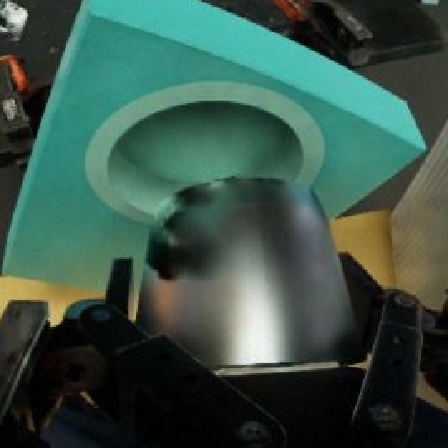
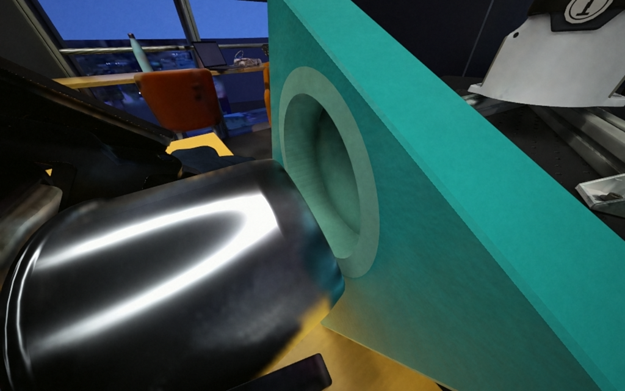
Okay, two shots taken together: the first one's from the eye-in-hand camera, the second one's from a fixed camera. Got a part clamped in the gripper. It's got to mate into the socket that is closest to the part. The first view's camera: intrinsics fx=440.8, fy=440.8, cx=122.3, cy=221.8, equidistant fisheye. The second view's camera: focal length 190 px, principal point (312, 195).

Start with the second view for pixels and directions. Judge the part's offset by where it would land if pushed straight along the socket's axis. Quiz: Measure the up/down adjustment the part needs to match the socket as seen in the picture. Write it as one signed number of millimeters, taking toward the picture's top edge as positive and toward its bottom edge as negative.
+15 mm
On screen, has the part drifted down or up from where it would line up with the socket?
Down
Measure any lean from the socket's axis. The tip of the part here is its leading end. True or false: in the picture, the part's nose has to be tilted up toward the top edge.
False
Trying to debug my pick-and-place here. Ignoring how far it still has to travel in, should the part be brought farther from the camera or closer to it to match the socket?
Farther
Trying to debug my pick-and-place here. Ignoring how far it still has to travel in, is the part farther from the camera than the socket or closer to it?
Closer
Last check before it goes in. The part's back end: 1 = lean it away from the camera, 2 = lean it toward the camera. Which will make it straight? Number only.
2
